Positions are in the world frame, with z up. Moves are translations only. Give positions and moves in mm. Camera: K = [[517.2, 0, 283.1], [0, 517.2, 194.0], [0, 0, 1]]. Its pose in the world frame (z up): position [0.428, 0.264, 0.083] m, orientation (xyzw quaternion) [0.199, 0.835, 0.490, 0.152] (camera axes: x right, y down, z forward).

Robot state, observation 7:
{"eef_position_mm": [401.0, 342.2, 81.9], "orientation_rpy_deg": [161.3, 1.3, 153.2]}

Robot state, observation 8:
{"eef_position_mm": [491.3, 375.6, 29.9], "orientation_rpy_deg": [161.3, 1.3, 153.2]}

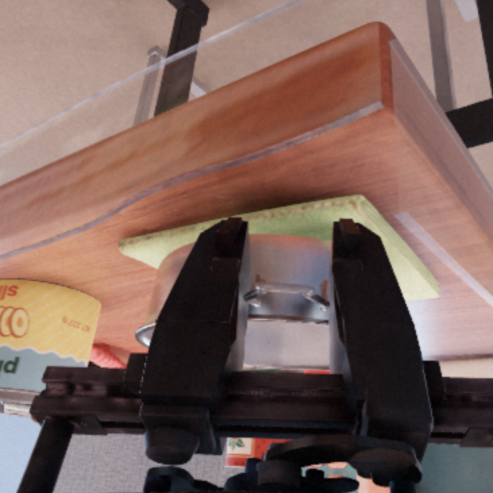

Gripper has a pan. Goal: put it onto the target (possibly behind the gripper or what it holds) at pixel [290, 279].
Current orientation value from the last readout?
[161.3, 1.3, 153.2]

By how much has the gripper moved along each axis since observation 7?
[90.3, 33.4, -52.0]

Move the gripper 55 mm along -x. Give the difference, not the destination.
[-55.0, 0.0, 0.0]
